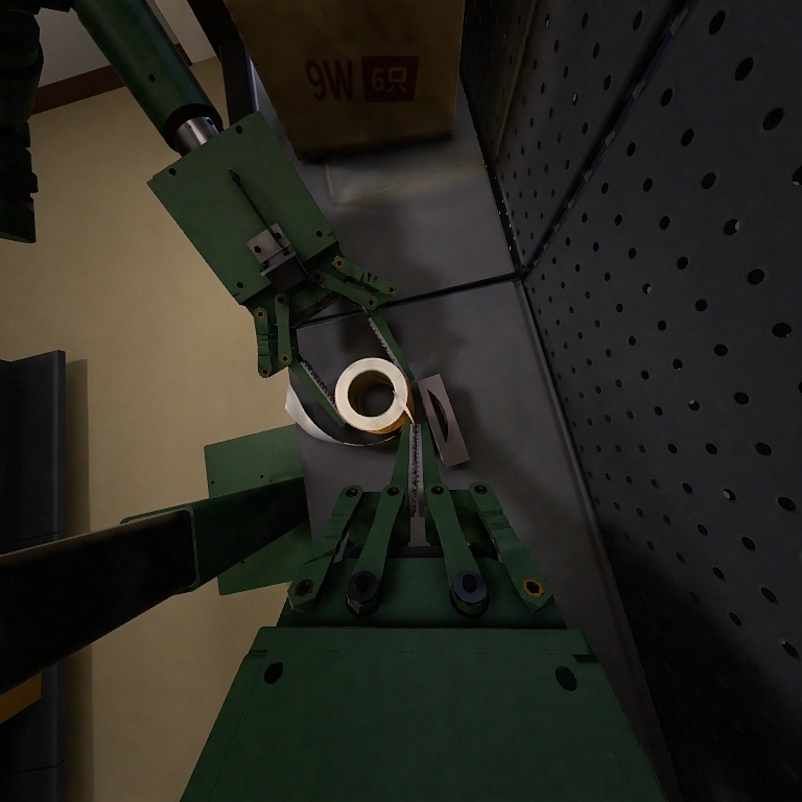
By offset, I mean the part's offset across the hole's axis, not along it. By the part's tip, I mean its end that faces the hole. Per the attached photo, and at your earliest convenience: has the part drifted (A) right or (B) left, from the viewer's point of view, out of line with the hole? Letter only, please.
B
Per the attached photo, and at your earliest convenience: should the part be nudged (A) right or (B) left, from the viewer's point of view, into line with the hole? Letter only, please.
A
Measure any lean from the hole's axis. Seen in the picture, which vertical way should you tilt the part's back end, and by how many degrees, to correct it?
Down, 2°
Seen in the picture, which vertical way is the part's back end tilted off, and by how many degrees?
Up, 2°
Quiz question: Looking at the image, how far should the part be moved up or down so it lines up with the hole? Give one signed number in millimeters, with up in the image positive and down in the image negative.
+15.8 mm
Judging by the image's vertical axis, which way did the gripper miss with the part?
Down
